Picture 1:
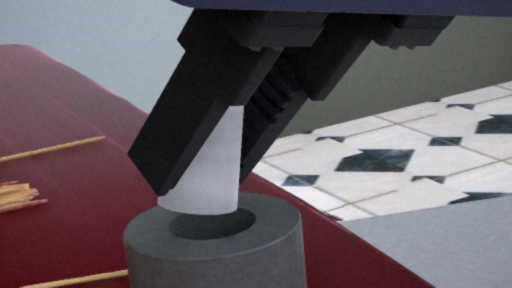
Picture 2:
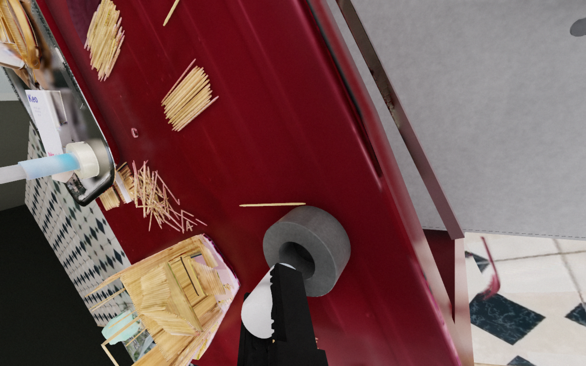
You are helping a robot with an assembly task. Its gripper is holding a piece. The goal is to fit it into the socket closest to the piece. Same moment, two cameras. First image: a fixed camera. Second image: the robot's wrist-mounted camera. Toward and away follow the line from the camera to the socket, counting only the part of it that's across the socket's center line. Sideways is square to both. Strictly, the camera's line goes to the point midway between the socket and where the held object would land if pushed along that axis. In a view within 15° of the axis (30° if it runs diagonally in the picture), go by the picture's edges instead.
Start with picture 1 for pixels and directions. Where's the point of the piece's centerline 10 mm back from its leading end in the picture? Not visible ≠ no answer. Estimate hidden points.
[200, 170]
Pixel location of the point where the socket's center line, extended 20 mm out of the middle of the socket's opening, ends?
[204, 157]
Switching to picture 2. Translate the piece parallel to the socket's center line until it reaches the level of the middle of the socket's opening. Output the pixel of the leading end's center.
[293, 271]
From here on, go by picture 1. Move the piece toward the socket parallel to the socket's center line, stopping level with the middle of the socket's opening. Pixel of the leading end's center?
[200, 234]
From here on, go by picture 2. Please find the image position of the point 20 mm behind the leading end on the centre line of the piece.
[269, 303]
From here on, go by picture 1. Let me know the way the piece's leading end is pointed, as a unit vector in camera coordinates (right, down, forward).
[-0.09, 0.98, 0.17]
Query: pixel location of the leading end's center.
[197, 205]
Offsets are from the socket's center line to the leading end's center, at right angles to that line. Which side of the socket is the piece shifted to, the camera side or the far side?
The camera side, 9 mm.
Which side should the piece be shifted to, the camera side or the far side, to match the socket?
The far side, 9 mm.
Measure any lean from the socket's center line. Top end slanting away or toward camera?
away
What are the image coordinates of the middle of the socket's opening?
[211, 222]
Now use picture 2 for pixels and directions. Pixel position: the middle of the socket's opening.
[296, 260]
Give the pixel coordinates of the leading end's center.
[285, 280]
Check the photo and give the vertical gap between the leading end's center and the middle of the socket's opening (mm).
9
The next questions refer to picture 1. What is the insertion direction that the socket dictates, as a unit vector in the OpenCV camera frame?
[0.09, 0.95, 0.30]
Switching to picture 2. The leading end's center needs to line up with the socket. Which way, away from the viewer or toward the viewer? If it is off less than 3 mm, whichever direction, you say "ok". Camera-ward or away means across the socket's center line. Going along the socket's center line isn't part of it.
Toward
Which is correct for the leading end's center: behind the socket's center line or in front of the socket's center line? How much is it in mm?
9 mm behind
